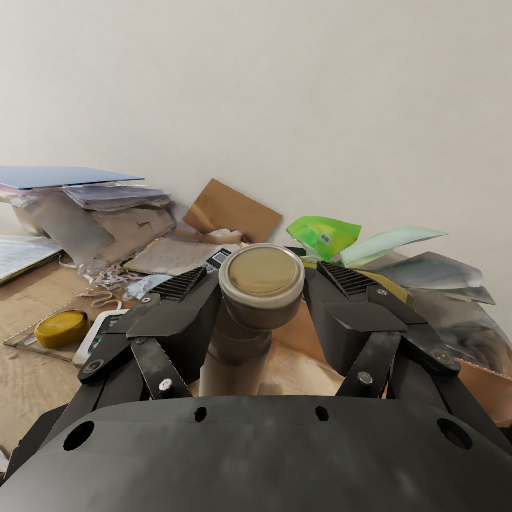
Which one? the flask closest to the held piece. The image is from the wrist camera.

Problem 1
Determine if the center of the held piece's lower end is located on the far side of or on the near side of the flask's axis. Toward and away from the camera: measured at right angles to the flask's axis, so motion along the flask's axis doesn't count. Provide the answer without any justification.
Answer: Far side

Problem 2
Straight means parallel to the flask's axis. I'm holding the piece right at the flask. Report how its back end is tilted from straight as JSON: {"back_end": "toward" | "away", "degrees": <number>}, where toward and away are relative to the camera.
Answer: {"back_end": "toward", "degrees": 14}

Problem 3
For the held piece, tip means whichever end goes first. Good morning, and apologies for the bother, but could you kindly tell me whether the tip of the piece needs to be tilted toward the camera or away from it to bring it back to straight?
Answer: Toward

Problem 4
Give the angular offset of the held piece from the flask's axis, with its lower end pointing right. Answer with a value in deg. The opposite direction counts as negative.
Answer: 11

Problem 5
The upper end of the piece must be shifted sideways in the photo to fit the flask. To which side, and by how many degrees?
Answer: Right, 11°
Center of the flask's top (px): (240,315)
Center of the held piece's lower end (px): (263,297)
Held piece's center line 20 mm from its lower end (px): (262,280)
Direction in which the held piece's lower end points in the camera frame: [0.07, 0.79, 0.62]
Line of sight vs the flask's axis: 45 degrees
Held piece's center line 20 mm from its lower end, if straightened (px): (267,277)
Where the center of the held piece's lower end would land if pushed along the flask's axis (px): (260,310)
